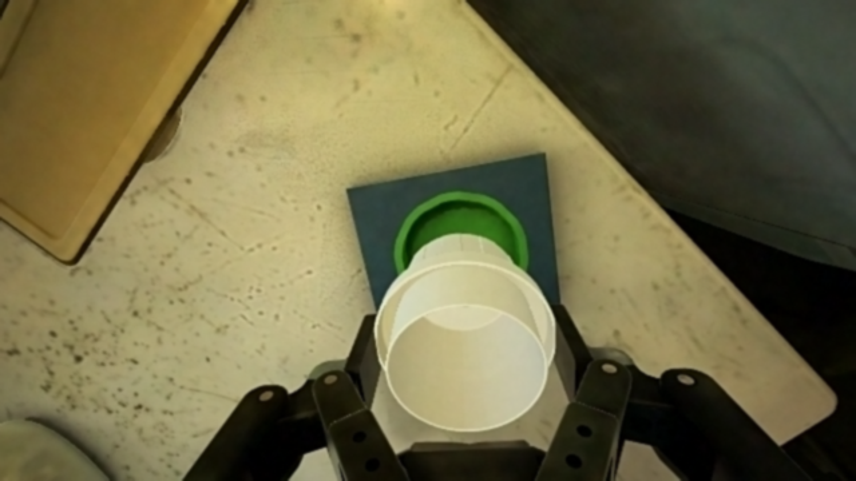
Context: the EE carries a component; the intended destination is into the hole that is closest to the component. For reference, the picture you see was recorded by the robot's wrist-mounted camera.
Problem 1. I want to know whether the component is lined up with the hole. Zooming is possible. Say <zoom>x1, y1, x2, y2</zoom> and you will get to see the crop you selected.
<zoom>310, 160, 600, 450</zoom>
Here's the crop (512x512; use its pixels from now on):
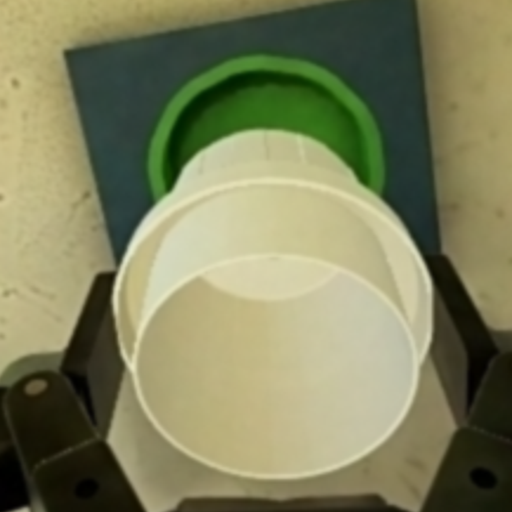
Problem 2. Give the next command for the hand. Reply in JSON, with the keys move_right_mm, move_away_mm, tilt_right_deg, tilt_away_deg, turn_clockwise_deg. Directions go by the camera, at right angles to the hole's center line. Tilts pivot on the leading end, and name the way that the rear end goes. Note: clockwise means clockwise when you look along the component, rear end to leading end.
{"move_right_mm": 0.3, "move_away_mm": -12.7, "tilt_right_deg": 0, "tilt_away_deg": -6, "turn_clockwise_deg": 0}
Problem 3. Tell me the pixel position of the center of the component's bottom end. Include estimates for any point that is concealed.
(265, 218)
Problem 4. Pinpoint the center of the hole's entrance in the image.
(264, 172)
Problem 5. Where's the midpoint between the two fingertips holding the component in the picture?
(268, 278)
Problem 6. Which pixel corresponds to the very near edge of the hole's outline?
(261, 69)
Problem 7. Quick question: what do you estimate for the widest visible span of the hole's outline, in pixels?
209
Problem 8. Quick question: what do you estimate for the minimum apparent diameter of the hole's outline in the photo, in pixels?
195
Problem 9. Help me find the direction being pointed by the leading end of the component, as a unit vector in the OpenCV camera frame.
[0.06, -0.38, 0.92]
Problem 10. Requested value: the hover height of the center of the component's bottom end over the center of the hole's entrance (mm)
4.9
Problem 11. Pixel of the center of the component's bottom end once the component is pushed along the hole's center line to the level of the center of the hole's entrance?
(265, 212)
